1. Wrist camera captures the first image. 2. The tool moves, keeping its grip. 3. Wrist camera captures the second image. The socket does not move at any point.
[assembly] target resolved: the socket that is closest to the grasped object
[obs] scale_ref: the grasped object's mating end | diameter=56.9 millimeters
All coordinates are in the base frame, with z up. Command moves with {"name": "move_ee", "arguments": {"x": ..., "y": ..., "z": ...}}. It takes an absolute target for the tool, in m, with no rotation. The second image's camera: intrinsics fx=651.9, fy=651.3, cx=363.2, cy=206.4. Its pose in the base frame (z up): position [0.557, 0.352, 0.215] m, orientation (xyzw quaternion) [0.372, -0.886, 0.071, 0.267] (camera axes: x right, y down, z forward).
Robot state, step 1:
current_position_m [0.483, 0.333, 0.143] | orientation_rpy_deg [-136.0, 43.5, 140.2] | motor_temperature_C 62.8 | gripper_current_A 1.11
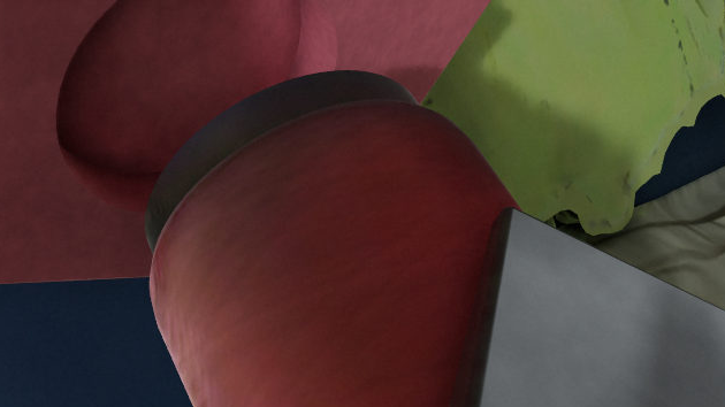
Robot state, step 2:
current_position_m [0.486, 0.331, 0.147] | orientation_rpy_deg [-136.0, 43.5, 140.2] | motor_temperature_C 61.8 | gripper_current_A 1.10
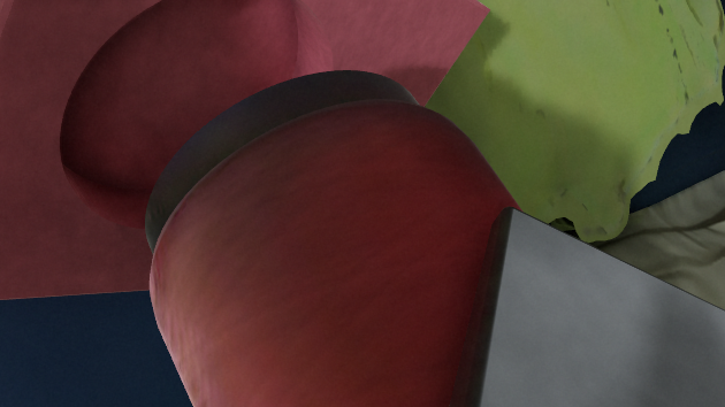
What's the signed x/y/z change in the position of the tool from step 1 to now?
[0.003, -0.002, 0.004]
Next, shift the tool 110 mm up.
{"name": "move_ee", "arguments": {"x": 0.486, "y": 0.331, "z": 0.257}}
